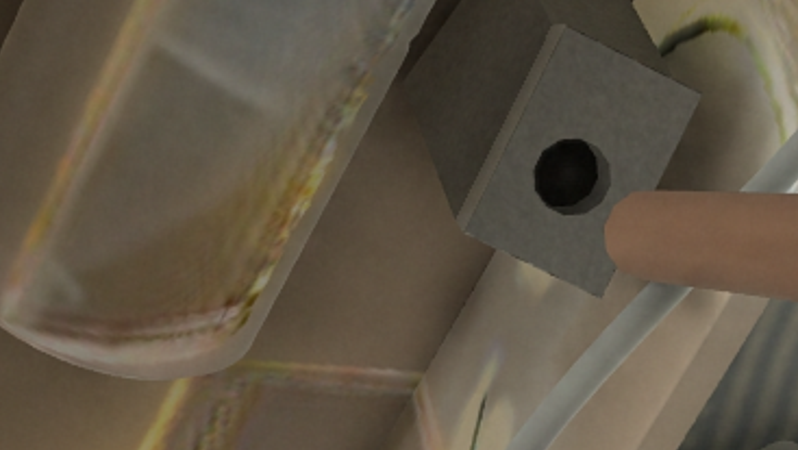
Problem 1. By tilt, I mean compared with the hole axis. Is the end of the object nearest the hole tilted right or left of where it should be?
left
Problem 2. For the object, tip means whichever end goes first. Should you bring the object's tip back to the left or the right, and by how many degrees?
The right, 10°
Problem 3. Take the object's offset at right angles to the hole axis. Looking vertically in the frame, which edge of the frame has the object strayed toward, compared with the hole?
The bottom edge
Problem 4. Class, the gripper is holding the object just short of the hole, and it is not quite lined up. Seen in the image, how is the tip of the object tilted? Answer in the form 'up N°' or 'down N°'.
down 3°
